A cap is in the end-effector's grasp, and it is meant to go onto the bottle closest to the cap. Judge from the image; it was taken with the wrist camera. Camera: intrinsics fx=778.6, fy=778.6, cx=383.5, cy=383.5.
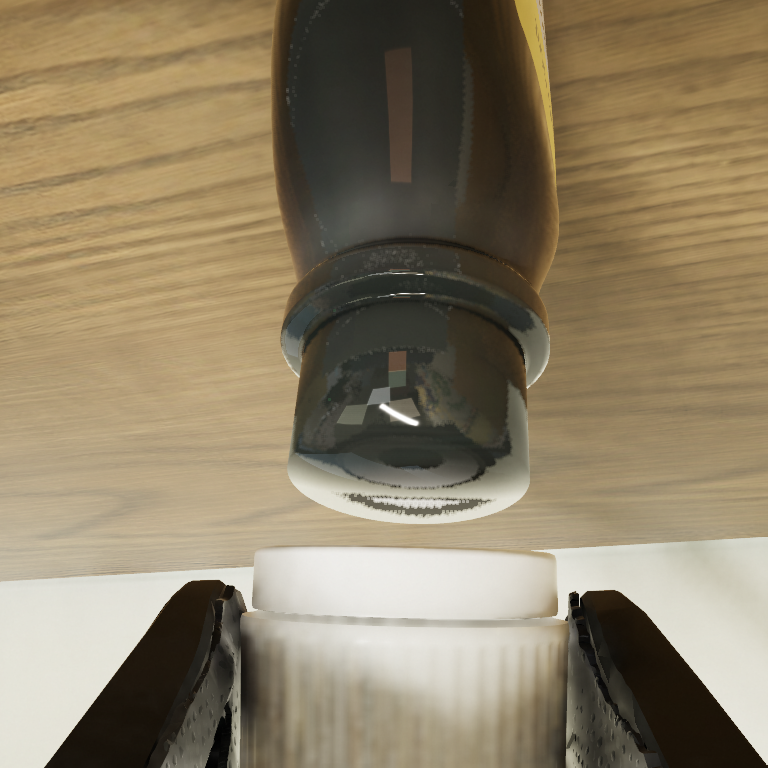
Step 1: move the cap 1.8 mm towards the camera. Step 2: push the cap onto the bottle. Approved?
No. Tilt the cap's back end 17 degrees towards the camera, pivoting on its leading end. Then make that move, and push it straight on.

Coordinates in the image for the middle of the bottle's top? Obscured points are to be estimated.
[407, 480]

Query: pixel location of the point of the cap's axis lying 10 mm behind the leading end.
[403, 658]

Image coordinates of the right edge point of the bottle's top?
[529, 487]

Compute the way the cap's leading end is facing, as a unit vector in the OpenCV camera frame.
[0.02, -0.97, 0.24]

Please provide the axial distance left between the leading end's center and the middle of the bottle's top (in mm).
6.6

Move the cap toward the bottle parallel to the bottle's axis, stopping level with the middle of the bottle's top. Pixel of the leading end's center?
[408, 488]

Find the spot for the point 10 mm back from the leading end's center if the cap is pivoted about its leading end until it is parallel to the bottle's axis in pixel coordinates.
[399, 656]

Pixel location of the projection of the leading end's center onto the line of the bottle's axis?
[404, 544]

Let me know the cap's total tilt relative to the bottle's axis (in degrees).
17
